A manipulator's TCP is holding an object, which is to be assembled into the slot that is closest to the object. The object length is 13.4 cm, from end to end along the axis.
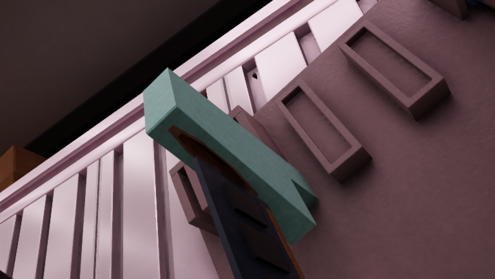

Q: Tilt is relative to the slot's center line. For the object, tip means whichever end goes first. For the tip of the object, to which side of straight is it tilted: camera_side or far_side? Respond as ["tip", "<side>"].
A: ["tip", "camera_side"]
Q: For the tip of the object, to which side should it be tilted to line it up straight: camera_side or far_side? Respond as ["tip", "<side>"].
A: ["tip", "far_side"]
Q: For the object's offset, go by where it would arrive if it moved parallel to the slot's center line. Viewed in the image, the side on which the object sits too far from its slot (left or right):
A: Right
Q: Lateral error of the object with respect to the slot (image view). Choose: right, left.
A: Right
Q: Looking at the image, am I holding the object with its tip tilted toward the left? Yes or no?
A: Yes
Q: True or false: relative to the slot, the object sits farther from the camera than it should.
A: False
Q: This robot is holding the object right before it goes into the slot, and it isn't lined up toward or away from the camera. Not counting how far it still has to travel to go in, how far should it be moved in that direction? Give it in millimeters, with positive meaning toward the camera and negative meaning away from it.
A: -6.8 mm
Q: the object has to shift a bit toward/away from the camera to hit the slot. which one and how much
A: away, 6.8 mm
